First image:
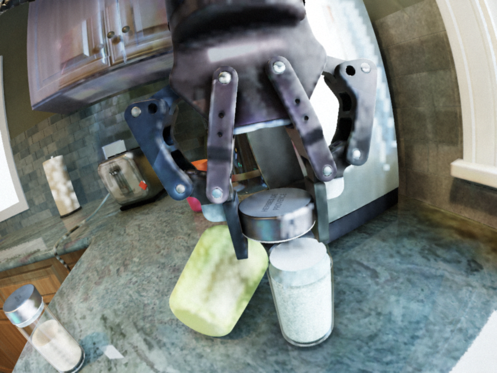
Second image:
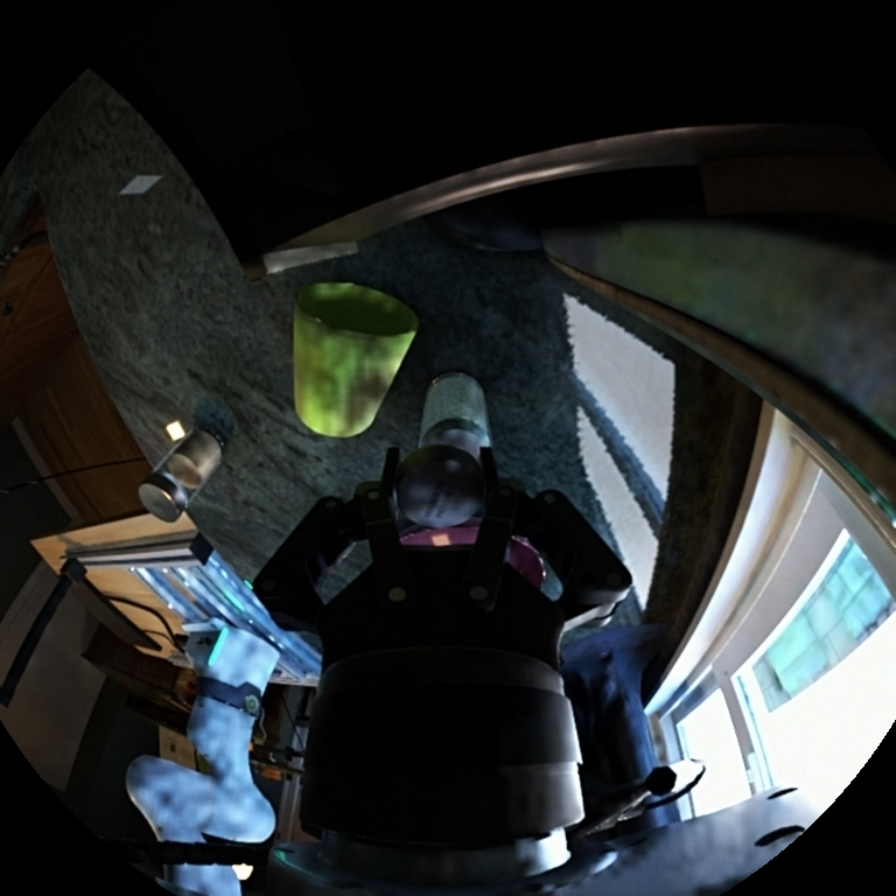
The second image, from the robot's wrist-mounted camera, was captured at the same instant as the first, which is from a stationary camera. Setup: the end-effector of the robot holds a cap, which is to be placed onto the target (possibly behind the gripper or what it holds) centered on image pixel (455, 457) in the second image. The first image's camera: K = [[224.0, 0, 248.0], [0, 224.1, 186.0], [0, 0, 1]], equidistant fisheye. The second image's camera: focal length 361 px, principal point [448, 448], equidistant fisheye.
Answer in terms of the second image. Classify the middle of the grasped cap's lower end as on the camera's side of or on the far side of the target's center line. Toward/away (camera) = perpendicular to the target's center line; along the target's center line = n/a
camera's side
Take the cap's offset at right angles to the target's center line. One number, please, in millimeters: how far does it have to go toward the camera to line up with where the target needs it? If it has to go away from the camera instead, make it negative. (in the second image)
-1.7 mm
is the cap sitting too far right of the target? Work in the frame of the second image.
no
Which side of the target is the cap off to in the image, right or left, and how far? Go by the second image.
Left, 8.6 mm
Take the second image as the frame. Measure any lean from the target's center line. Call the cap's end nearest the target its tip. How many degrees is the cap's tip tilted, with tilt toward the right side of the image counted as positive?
-3°
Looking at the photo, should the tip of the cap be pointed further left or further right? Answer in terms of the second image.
It should be pointed further right.
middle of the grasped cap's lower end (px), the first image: [277, 222]
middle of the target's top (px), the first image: [297, 251]
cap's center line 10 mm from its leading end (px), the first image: [275, 207]
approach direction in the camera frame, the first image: [0.23, 0.93, 0.28]
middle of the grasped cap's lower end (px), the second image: [439, 479]
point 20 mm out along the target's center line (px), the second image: [455, 479]
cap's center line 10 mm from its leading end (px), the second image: [439, 491]
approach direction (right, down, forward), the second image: [0.02, -0.55, 0.84]
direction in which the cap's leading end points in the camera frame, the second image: [-0.04, -0.55, 0.83]
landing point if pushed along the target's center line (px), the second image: [440, 455]
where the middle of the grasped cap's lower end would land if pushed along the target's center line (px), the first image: [284, 253]
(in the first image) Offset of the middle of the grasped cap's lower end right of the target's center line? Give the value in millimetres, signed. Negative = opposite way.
-8.6
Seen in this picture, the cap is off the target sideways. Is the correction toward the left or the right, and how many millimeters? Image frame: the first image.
Toward the right, 8.6 mm
